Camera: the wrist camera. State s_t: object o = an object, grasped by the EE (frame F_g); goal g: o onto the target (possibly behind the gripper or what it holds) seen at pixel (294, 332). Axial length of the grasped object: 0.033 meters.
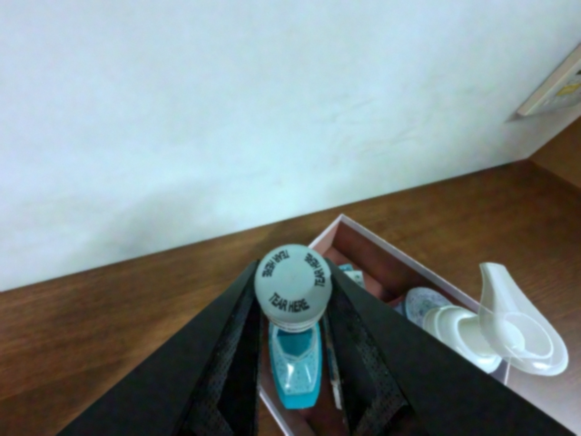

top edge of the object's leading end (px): [293, 269]
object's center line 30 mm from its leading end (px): [293, 279]
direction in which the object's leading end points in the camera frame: [0.02, 0.61, 0.80]
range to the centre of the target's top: 12.6 cm
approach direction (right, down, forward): [0.02, 0.58, 0.81]
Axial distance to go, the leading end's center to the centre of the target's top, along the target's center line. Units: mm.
Can't tell exactly when looking along the axis: about 11 to 25 mm. A side view would help.
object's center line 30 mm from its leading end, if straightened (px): [293, 281]
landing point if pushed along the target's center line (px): [293, 305]
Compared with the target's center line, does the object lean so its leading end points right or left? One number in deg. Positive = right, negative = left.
0
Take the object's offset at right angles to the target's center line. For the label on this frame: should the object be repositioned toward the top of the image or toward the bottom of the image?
Bottom
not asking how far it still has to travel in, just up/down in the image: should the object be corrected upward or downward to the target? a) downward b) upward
a
